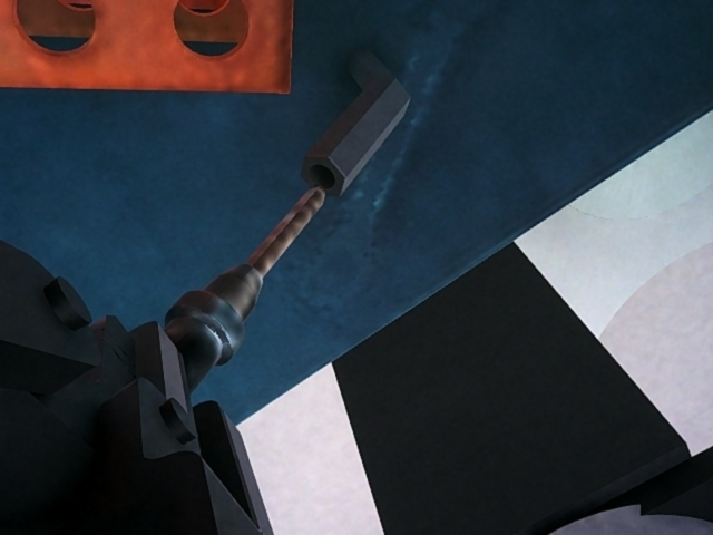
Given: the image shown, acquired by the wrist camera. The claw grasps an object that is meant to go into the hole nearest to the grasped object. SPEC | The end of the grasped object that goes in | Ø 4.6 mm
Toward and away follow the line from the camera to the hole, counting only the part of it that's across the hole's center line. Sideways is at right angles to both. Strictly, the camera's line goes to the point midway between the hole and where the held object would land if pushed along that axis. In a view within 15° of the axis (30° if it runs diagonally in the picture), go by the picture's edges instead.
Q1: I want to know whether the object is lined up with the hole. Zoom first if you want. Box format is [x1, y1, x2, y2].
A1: [230, 130, 380, 280]
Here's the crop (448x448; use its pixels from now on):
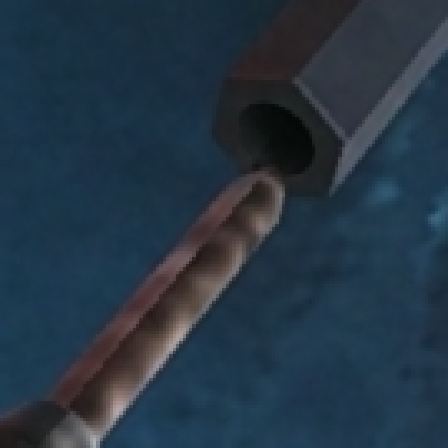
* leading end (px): (274, 177)
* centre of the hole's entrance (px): (275, 139)
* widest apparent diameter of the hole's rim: 88 px
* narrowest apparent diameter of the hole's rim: 61 px
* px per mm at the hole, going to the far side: 9.1
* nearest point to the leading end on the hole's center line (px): (254, 164)
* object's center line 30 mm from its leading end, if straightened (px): (69, 427)
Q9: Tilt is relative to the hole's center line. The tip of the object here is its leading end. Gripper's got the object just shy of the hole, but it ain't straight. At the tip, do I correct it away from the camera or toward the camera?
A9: Toward
